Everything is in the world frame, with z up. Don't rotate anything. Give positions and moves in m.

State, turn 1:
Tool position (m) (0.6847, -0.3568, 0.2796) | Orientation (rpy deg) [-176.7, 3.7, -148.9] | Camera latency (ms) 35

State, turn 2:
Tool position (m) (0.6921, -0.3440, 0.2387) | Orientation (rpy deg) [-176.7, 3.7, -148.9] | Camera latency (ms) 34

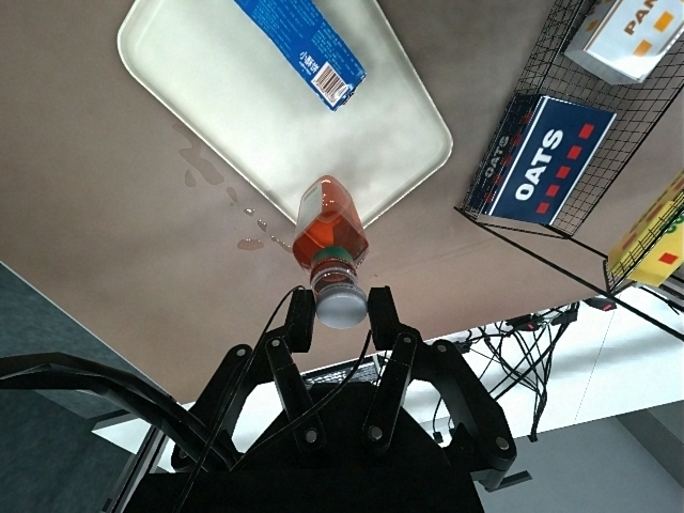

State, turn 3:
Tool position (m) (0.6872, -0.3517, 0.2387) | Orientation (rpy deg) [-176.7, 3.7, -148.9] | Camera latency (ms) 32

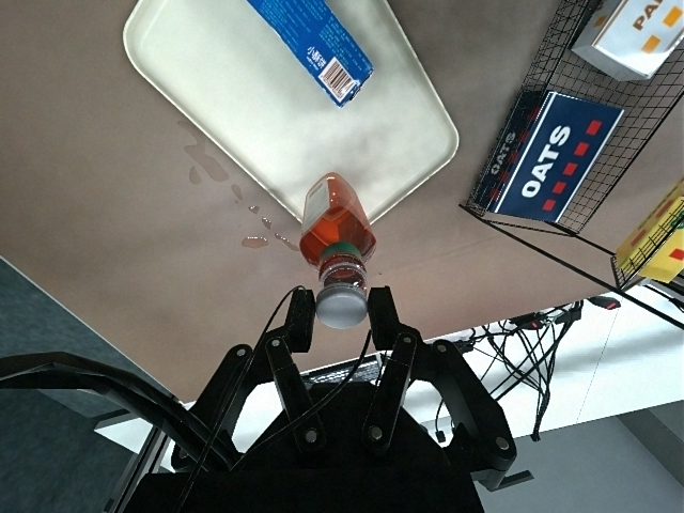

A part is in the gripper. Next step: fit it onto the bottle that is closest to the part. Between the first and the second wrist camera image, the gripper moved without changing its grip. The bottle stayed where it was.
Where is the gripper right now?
(0.6872, -0.3517, 0.2387)
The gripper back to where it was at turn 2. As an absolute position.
(0.6921, -0.3440, 0.2387)
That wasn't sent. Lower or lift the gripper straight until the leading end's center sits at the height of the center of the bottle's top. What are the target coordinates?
(0.6872, -0.3517, 0.2327)
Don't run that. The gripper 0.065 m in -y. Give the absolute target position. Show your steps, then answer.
Now at (0.6872, -0.3517, 0.2387)
Move by (0.0000, -0.0650, 0.0000)
x: 0.6872 + 0.0000 = 0.6872
y: -0.3517 - 0.0650 = -0.4167
z: 0.2387 + 0.0000 = 0.2387
=> (0.6872, -0.4167, 0.2387)
